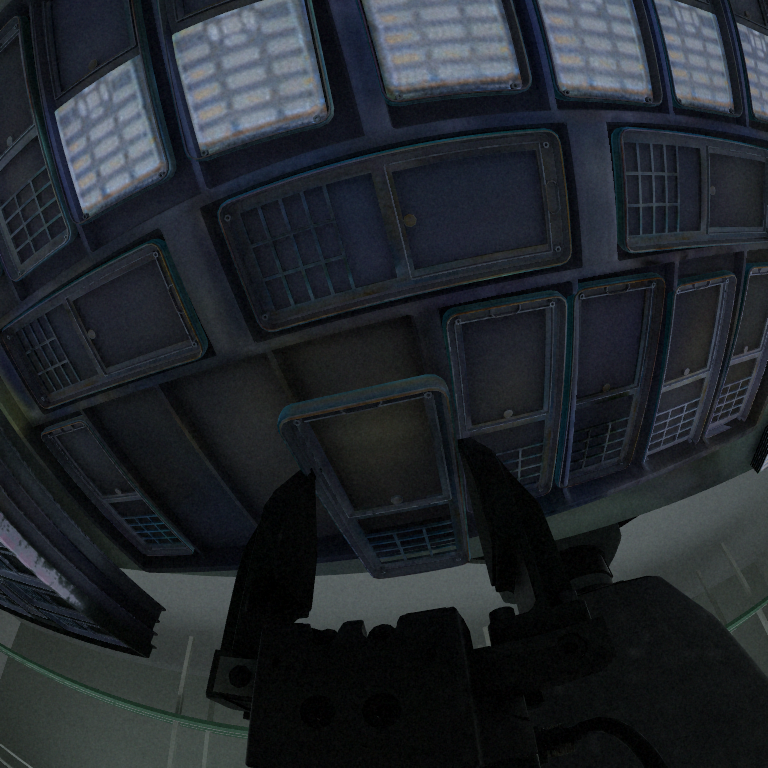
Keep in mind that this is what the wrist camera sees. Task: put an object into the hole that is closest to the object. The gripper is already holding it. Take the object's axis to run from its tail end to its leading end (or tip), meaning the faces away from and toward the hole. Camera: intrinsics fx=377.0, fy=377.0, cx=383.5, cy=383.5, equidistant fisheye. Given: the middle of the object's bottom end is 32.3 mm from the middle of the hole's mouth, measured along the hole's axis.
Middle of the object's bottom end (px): x=397, y=501
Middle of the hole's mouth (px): x=385, y=455
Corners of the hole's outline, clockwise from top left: x=270, y=350, x=413, y=310, x=461, y=521, x=368, y=541
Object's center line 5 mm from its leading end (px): x=398, y=510
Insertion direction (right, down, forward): [-0.05, -0.54, 0.84]
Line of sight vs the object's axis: 56 deg
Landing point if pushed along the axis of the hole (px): x=392, y=450
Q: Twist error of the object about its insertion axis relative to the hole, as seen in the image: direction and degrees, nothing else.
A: clockwise 2°
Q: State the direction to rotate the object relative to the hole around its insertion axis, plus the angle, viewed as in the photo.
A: counterclockwise, 2°
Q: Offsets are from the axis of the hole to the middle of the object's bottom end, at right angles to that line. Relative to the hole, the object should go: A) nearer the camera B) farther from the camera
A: B
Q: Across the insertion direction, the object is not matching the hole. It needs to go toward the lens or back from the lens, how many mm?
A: Back from the lens, 3.1 mm.
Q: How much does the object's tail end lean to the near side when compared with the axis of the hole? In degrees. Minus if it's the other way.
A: -5
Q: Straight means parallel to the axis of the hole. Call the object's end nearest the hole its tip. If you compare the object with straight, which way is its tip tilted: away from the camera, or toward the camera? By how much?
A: Toward the camera, 5 degrees
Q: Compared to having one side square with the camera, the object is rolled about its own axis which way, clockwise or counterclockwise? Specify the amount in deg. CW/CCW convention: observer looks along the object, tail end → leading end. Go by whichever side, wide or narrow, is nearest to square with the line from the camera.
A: 8 deg counterclockwise
